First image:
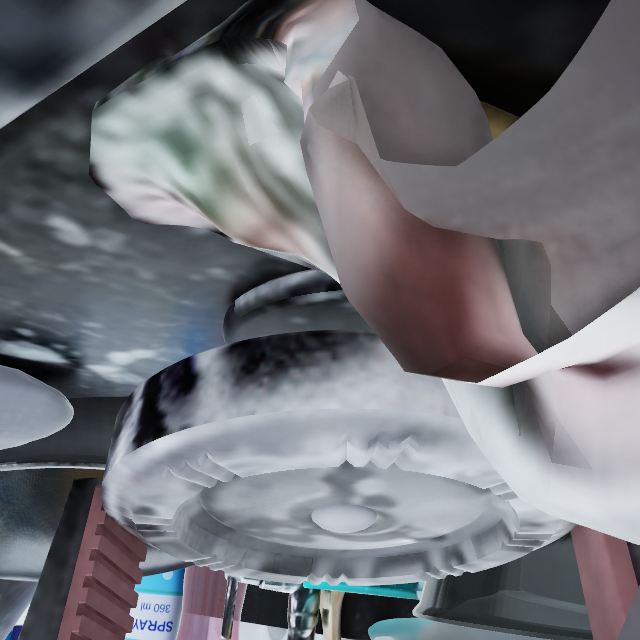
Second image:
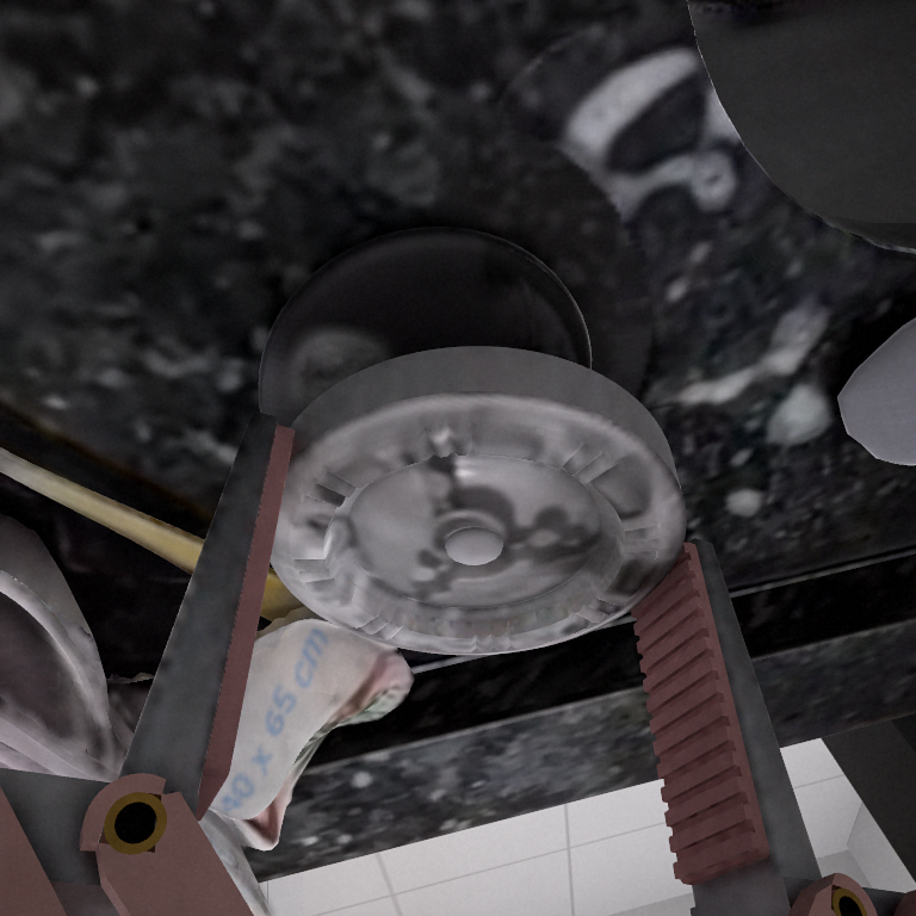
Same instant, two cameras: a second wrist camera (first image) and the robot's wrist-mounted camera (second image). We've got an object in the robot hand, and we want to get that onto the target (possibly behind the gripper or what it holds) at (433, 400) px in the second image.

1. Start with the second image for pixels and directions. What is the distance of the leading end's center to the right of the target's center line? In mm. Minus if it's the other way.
1.1

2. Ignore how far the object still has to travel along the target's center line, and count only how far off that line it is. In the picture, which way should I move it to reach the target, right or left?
left

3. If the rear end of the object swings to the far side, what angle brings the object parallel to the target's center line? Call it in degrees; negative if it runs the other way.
-7

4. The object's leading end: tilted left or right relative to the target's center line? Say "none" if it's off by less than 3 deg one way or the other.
right

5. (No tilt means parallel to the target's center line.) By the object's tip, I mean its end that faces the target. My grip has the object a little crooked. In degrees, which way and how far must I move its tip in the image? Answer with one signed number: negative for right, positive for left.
13°

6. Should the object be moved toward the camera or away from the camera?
toward the camera

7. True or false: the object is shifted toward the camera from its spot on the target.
False
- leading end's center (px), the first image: x=343, y=454
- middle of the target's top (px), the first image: x=399, y=364
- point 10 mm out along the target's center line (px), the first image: x=397, y=414
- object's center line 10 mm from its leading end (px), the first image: x=344, y=510
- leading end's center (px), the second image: x=472, y=501
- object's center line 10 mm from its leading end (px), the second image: x=474, y=541
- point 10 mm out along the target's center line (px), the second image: x=441, y=426
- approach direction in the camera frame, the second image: [-0.20, -0.58, 0.79]
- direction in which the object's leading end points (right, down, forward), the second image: [-0.01, -0.72, 0.69]
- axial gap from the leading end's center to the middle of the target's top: 19.7 mm
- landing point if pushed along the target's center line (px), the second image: x=453, y=445
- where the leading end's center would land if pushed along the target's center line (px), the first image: x=351, y=347

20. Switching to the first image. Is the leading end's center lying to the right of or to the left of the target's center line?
left

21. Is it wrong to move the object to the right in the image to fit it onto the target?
No
